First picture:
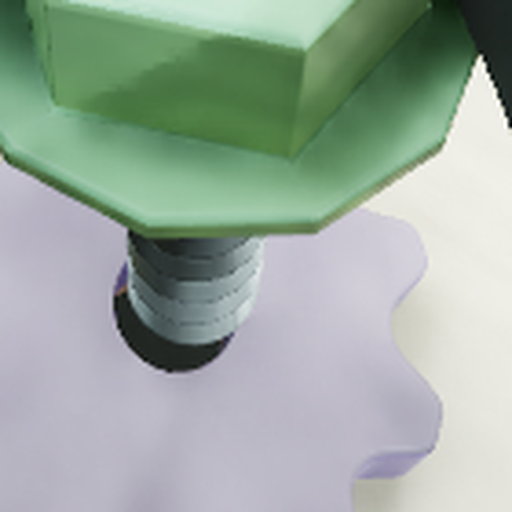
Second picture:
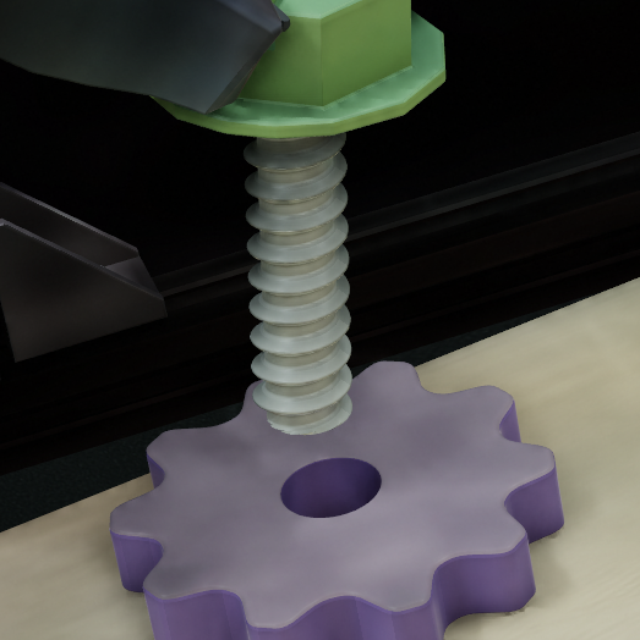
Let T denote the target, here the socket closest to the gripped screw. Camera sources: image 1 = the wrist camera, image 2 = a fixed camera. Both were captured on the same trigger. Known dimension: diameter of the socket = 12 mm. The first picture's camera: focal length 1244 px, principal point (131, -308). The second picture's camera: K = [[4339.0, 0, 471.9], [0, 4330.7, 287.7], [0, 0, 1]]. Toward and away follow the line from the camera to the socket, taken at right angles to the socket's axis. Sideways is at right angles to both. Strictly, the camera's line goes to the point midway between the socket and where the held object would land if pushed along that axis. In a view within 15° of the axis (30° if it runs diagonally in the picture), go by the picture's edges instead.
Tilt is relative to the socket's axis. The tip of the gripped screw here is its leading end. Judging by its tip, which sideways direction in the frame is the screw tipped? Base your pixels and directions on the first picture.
Right
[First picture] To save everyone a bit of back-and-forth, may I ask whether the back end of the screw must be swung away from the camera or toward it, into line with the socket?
Toward
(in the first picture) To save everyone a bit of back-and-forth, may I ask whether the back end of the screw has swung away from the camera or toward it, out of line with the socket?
Away
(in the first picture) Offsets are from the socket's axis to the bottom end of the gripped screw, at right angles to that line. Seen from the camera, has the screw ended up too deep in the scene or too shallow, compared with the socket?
Too shallow
